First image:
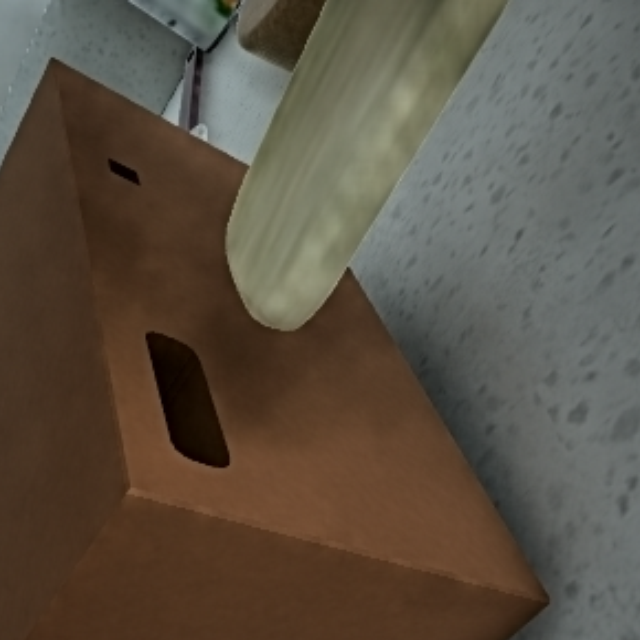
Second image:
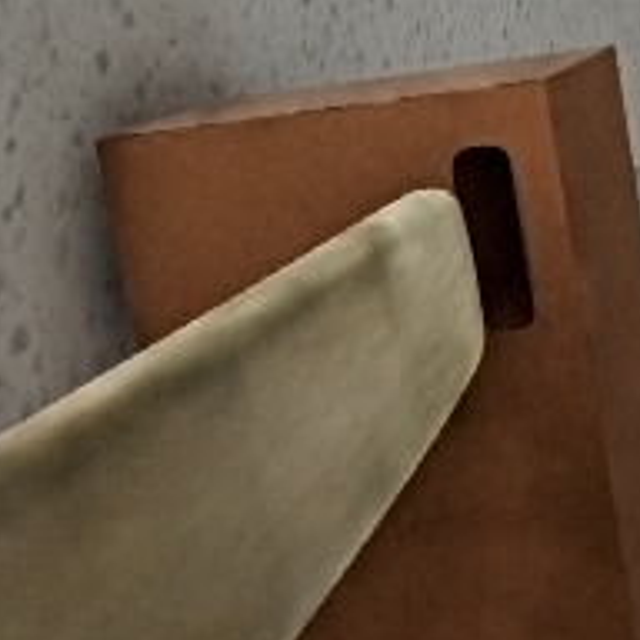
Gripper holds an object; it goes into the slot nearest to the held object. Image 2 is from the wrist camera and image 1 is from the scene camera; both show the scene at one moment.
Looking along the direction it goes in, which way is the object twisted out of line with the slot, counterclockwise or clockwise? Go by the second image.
It's twisted 1.8° counterclockwise out of line.
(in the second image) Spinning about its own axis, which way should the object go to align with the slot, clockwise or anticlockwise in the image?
It should go clockwise.
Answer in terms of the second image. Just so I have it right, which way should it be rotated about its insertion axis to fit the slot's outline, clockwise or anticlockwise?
Clockwise
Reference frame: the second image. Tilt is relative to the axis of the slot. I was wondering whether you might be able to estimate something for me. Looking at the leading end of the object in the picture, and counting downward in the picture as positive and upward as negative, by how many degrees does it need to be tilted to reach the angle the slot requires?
-3.3°
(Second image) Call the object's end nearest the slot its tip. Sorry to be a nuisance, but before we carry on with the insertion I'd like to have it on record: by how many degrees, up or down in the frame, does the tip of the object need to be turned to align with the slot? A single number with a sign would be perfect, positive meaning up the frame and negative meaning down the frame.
+3.3°
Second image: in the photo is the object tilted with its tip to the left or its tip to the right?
left
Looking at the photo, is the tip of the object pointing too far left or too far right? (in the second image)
It's pointing too far left.
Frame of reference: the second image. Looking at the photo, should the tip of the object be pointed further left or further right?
It should be pointed further right.
